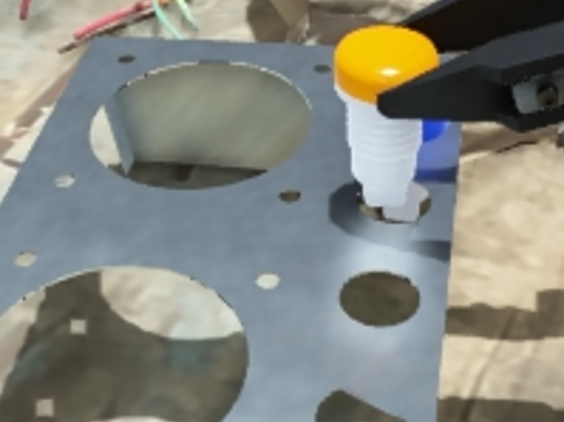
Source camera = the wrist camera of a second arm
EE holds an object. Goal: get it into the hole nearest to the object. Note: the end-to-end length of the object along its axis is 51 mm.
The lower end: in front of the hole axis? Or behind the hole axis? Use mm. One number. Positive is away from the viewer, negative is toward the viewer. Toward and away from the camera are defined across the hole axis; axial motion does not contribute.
-1
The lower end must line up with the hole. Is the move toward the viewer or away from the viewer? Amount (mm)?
1 mm away
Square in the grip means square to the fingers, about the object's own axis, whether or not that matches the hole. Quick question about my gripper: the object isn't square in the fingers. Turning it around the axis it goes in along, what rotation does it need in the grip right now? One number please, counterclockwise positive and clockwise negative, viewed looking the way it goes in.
-7.8°
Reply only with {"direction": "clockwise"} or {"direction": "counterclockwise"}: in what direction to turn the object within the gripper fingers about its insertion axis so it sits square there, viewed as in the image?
{"direction": "clockwise"}
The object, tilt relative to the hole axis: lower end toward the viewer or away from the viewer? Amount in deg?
1.1 degrees away
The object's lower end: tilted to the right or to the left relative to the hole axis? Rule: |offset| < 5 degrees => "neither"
neither
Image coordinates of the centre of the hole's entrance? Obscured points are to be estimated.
(394, 199)
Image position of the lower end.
(382, 193)
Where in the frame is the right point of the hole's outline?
(431, 201)
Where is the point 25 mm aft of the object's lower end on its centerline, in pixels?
(385, 123)
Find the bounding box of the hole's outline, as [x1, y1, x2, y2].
[357, 176, 431, 223]
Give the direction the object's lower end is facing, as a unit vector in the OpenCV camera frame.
[0.08, 0.65, 0.75]
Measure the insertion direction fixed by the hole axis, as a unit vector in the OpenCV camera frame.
[0.08, 0.67, 0.74]
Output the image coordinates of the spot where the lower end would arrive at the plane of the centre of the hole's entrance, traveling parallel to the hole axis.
(382, 200)
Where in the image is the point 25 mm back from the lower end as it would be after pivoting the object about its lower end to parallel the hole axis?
(384, 122)
